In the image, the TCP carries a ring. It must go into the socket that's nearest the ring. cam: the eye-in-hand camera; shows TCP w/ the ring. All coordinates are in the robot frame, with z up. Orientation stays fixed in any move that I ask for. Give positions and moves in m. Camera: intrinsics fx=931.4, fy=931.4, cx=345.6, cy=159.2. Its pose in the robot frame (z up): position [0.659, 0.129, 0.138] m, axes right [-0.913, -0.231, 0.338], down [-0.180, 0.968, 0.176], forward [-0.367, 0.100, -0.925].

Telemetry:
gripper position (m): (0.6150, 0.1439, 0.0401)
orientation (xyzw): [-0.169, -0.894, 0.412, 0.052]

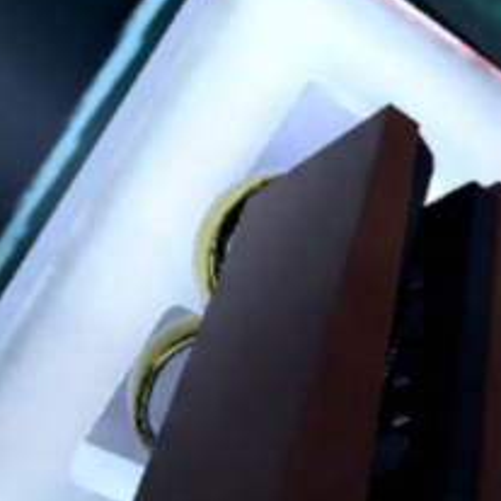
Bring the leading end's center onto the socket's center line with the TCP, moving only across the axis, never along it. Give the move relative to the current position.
(-0.0088, -0.0073, 0.0000)
